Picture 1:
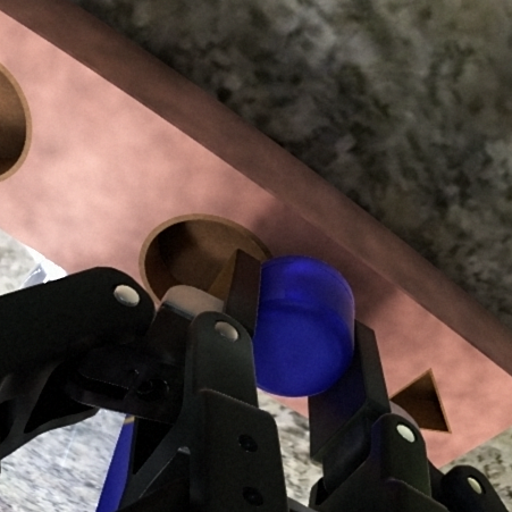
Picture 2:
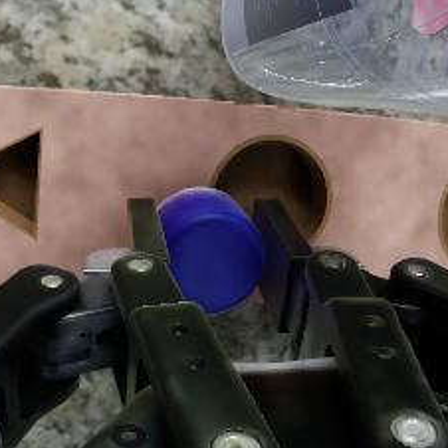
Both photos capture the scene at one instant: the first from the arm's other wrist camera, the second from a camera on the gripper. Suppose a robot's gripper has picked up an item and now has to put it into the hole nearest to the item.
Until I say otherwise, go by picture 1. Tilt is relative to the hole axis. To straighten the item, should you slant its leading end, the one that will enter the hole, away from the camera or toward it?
toward
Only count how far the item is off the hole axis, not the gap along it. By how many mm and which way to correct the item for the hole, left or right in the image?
25.1 mm left
